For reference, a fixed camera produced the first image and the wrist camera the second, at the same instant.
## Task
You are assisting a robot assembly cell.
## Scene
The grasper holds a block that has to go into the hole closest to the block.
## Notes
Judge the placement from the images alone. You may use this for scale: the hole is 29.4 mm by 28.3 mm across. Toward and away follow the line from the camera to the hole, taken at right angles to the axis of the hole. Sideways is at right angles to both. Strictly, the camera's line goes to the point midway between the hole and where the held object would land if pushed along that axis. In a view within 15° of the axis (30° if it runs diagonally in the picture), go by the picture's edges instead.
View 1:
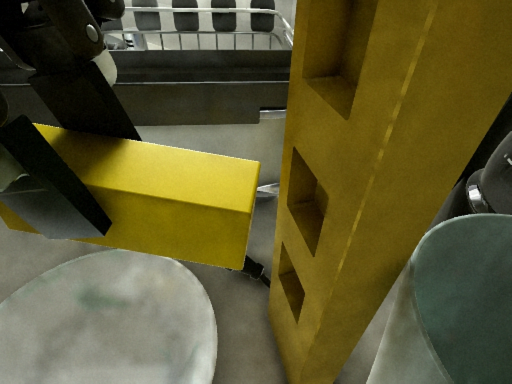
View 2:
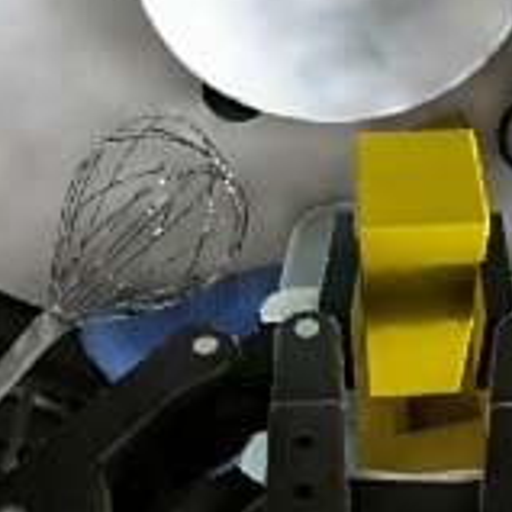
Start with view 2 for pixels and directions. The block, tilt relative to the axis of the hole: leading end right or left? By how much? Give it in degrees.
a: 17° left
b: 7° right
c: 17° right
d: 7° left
a
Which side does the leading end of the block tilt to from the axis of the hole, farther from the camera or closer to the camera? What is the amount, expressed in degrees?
Farther, 17°
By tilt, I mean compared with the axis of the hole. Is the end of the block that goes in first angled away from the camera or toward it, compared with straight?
away
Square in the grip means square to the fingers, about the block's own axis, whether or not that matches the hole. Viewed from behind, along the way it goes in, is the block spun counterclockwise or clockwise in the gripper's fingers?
counterclockwise
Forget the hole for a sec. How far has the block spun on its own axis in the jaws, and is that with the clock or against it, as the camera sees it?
5 degrees against the clock
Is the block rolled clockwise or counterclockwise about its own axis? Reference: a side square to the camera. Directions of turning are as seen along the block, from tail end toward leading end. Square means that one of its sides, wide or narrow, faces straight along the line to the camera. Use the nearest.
Counterclockwise
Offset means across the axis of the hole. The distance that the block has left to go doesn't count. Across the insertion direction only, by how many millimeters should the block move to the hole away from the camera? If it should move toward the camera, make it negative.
-2.0 mm
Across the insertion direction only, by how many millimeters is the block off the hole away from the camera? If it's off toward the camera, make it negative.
+2.0 mm
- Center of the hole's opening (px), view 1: x=303, y=201
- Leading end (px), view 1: x=252, y=216
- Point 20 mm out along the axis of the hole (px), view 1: x=248, y=211
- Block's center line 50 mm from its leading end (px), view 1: x=109, y=191
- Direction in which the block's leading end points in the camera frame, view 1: [0.99, 0.17, -0.02]
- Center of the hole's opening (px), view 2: x=433, y=387
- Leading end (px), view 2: x=411, y=354
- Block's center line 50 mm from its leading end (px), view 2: x=415, y=262
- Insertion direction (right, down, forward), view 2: [0.41, 0.71, 0.57]
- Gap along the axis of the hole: 18.8 mm
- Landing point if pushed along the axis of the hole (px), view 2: x=432, y=381
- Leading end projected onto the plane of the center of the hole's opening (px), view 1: x=303, y=206
